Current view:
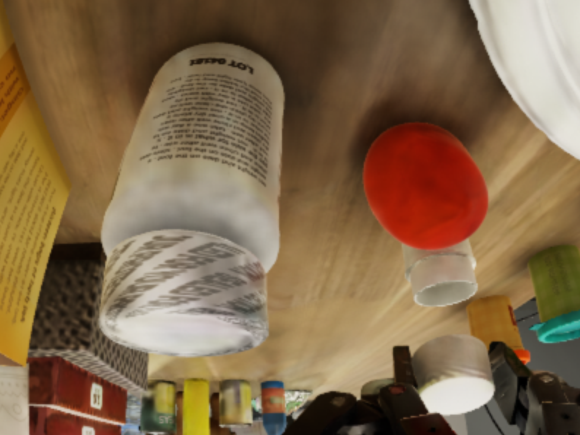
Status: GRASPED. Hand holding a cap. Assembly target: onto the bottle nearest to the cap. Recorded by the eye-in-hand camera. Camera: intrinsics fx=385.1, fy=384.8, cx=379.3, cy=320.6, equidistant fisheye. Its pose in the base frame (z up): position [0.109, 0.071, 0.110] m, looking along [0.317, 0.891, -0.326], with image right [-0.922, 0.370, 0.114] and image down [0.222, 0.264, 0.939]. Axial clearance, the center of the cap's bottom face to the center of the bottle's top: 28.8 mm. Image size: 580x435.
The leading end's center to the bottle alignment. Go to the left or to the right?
Right
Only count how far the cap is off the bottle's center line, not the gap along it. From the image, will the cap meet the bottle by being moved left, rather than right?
No
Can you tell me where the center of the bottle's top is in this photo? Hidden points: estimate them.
[445, 294]
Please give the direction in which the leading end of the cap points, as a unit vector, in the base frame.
[0.07, 0.36, -0.93]
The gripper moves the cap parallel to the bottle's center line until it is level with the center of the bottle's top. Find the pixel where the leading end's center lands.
[438, 296]
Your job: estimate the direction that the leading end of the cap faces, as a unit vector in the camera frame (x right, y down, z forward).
[-0.03, -0.76, 0.64]
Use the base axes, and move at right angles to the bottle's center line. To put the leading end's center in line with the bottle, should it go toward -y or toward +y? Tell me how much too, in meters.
+y, 0.0004 m
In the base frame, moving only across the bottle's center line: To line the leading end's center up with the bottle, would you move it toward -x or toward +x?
-x
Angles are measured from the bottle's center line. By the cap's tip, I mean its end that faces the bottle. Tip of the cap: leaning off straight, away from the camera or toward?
Away
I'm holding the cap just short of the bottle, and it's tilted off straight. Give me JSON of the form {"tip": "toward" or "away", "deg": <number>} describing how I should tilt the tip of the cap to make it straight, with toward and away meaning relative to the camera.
{"tip": "toward", "deg": 21}
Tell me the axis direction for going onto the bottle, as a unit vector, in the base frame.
[0.00, 0.00, -1.00]
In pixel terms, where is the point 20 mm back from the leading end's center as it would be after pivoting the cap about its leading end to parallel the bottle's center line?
[456, 403]
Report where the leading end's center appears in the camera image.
[449, 357]
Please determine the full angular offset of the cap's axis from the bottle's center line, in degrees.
21 deg
